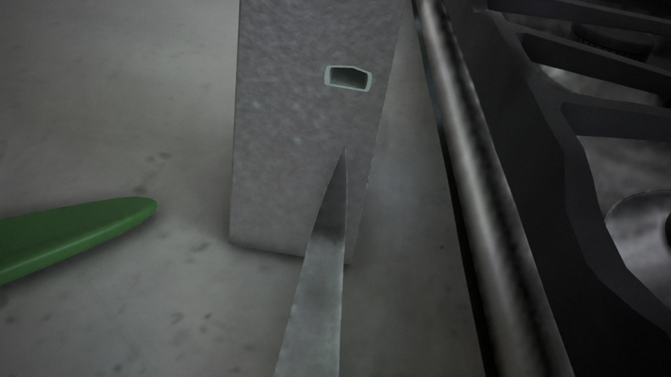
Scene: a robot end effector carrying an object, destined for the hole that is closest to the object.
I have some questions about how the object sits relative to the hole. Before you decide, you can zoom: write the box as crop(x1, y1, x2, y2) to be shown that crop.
crop(250, 20, 440, 210)
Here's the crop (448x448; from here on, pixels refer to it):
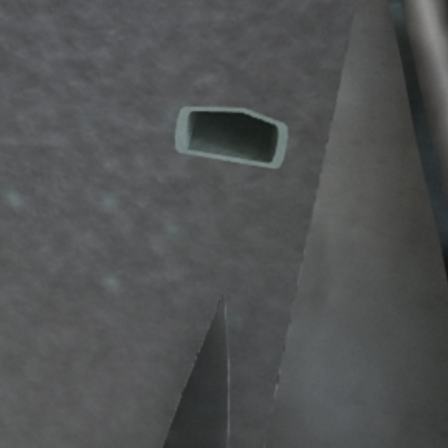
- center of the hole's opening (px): [231, 134]
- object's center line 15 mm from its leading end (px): [207, 396]
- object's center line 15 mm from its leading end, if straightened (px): [207, 391]
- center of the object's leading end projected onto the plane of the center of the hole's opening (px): [240, 192]
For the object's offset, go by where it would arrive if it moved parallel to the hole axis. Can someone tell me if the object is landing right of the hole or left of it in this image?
It's landing right of it.
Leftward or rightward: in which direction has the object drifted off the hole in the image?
Rightward
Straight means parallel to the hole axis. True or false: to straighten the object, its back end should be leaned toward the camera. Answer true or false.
true
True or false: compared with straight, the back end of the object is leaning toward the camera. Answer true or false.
false
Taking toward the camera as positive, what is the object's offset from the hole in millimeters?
-5.9 mm
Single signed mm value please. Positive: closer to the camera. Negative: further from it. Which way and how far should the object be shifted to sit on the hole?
5.9
